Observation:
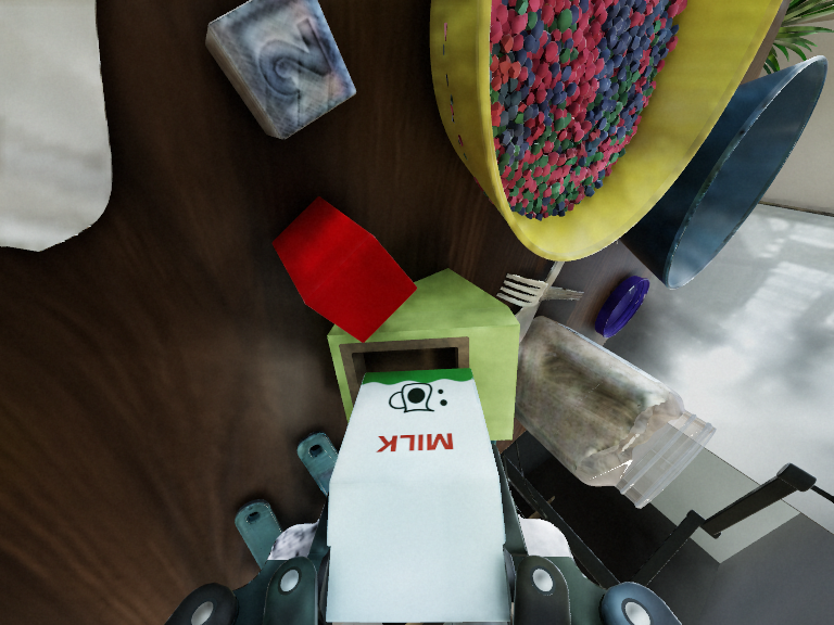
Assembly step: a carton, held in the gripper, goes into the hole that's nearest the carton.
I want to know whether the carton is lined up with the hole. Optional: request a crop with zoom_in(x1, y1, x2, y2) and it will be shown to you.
zoom_in(160, 150, 610, 600)
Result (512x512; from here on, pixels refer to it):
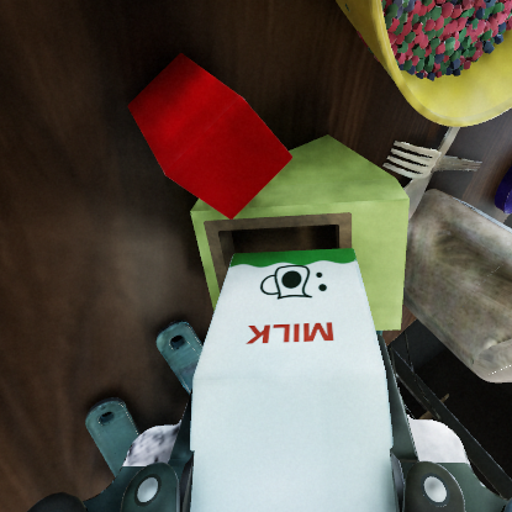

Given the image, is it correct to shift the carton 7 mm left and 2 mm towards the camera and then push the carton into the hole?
Yes. It's already straight, so go ahead.

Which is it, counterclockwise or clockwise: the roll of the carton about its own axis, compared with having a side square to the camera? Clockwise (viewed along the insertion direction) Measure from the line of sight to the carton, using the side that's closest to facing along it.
Counterclockwise
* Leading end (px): (297, 296)
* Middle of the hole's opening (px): (283, 276)
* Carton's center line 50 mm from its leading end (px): (294, 416)
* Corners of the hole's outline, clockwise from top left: (217, 230), (339, 224), (341, 317), (236, 321)
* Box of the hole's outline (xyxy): [217, 224, 341, 321]
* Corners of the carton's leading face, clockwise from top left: (233, 252), (354, 246), (354, 335), (249, 338)
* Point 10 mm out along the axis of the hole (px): (282, 291)
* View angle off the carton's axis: 44 deg
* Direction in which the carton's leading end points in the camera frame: [0.03, -0.43, 0.90]
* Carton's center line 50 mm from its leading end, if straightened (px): (294, 414)
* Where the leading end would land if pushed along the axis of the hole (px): (297, 281)
